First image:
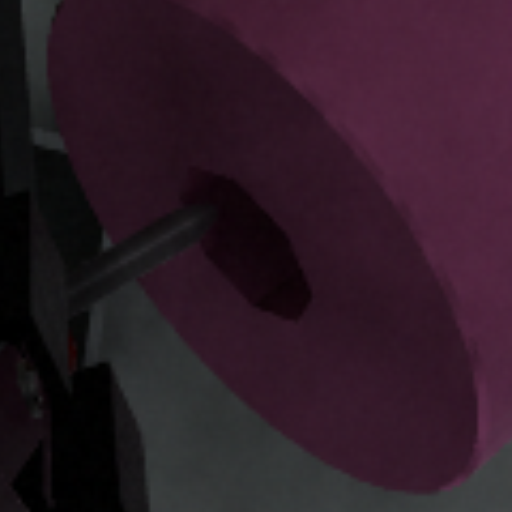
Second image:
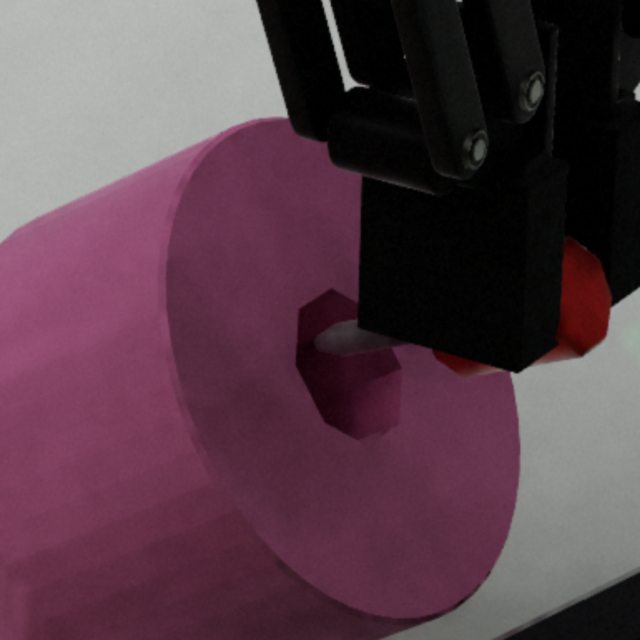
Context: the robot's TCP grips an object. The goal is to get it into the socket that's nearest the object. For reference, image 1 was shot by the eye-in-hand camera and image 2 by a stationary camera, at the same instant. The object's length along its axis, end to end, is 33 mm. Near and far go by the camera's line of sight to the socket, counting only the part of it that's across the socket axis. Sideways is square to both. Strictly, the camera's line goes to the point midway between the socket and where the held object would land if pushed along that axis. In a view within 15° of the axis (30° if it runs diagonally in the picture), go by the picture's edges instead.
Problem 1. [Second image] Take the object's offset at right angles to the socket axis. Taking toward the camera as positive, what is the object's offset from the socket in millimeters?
8 mm

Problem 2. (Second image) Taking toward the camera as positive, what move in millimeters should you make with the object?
-8 mm

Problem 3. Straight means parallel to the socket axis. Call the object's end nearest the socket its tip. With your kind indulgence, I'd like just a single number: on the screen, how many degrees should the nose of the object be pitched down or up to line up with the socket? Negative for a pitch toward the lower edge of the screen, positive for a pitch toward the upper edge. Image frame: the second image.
-9.8°

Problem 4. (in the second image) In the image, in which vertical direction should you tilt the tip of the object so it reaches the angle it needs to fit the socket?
Down
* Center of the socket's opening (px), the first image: x=243, y=244
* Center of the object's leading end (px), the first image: x=215, y=208
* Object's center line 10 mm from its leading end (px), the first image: x=116, y=267
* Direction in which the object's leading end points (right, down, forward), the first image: [0.85, -0.49, 0.19]
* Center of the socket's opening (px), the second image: x=349, y=366
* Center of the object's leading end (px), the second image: x=317, y=343
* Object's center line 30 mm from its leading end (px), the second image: x=557, y=300
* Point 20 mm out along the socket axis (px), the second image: x=495, y=306
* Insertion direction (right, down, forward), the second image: [-0.74, 0.29, 0.61]
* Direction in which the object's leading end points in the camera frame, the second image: [-0.79, 0.13, 0.60]
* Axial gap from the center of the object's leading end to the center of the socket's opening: 3 mm
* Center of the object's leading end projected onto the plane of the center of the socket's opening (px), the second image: x=293, y=353
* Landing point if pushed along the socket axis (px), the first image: x=244, y=186

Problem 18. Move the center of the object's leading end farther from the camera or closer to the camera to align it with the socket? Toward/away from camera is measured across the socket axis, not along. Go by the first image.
Farther

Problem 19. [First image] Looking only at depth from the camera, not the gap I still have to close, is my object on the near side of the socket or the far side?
It's on the near side.

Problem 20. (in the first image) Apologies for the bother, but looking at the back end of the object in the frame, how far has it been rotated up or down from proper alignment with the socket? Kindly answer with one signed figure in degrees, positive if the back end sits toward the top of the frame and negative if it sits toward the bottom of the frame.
+6.2°

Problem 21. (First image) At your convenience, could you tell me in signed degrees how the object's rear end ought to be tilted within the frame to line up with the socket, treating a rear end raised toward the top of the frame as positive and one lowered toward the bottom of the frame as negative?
-6.2°
